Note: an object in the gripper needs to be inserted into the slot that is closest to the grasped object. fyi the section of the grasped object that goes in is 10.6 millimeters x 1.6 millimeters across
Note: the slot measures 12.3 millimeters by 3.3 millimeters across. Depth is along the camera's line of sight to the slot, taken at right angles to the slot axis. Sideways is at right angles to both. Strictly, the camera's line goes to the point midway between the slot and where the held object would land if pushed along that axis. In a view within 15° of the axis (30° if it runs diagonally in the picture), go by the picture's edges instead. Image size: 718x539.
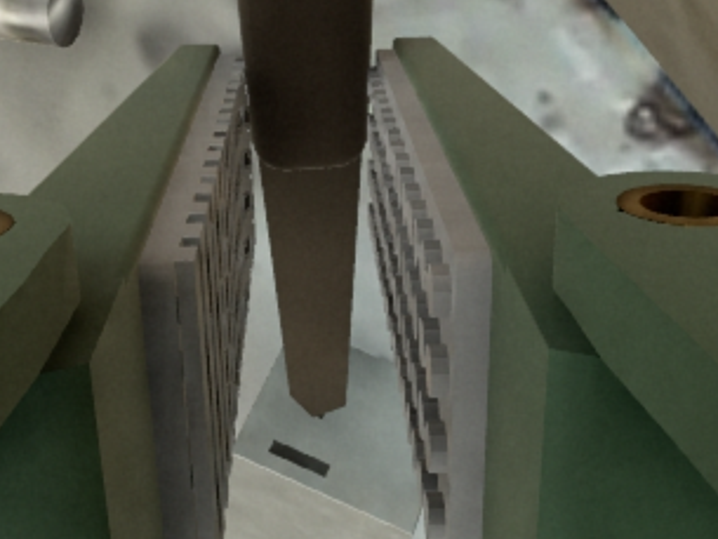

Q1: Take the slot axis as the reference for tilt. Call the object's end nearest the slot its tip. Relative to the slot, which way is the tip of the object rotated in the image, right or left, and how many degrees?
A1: Right, 11 degrees

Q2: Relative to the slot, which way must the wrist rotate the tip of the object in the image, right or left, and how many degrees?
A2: Left, 11 degrees

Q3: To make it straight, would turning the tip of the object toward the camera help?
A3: Yes

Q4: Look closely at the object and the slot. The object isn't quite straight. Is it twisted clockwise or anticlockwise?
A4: anticlockwise

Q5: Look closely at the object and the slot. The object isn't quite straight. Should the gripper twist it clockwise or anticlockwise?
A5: clockwise

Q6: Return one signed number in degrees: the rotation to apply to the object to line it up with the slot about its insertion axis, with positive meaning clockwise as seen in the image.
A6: 25
